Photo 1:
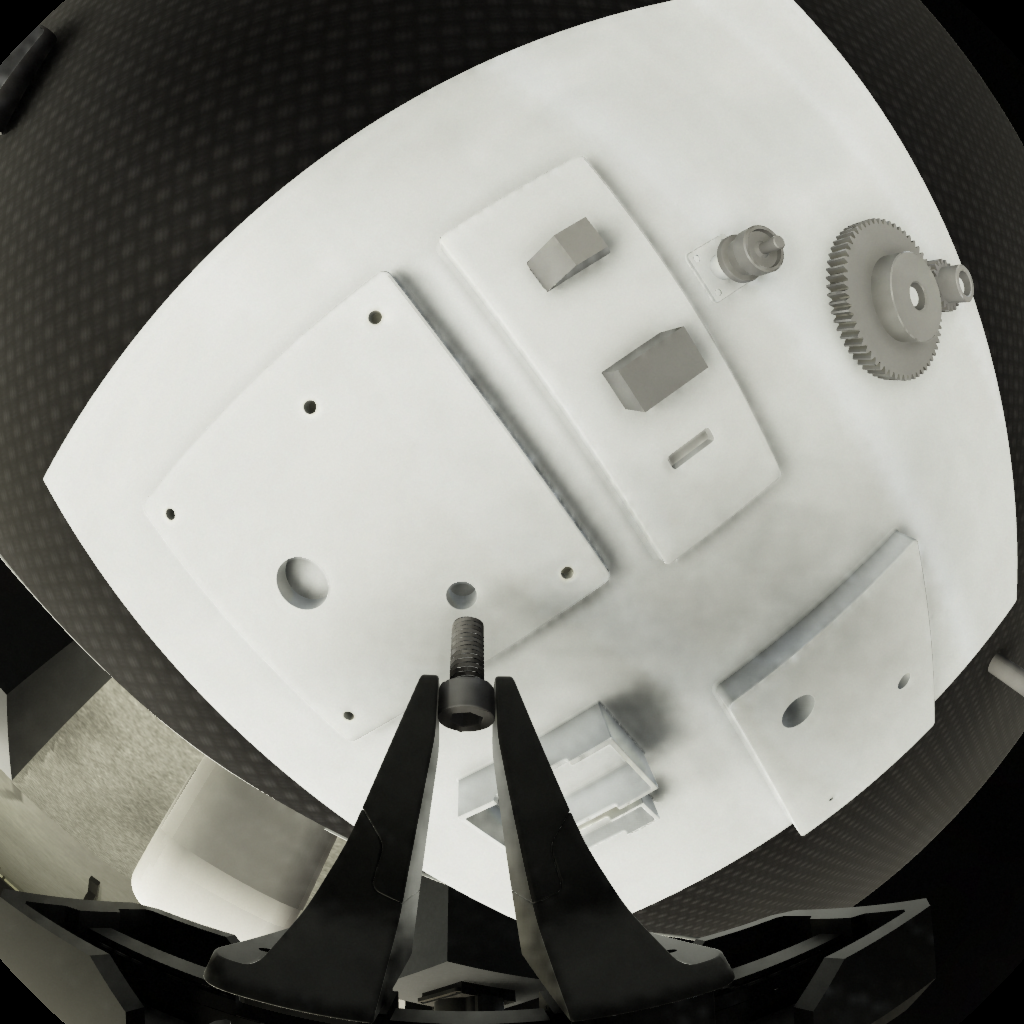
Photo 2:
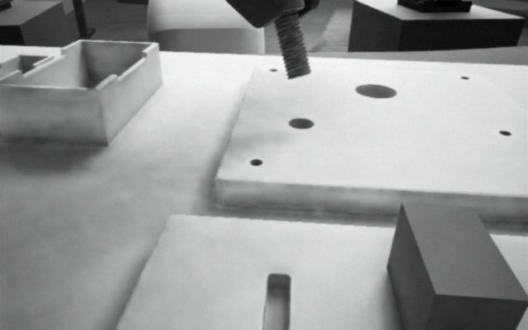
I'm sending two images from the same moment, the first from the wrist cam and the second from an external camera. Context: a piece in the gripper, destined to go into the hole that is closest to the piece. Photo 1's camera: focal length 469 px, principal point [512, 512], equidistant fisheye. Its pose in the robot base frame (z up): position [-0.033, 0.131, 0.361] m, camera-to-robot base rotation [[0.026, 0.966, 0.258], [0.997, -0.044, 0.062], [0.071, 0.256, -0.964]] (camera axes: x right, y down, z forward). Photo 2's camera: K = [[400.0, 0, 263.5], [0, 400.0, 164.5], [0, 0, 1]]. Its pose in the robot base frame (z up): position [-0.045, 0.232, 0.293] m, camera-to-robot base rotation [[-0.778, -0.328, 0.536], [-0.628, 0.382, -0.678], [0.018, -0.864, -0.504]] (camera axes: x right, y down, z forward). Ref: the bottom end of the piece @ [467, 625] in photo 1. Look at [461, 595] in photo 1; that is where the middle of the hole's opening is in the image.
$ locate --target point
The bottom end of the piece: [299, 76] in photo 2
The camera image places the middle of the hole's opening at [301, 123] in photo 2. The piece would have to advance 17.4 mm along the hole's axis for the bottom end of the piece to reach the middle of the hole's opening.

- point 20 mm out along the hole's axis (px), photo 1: [459, 628]
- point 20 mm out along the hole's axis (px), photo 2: [305, 67]
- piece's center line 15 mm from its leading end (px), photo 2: [288, 29]
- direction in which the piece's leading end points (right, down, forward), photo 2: [0.26, 0.93, 0.25]
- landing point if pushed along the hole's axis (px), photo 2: [296, 124]
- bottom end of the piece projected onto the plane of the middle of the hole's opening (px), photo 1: [468, 597]
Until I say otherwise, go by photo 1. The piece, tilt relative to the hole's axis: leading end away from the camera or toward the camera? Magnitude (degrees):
22° toward
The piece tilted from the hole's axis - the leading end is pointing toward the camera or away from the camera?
toward
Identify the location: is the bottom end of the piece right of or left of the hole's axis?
right
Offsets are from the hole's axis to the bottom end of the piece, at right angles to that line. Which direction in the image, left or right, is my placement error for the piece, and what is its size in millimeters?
Right, 2 mm
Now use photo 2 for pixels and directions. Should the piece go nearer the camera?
No
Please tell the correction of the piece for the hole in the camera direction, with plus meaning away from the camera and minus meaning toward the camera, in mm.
+1 mm
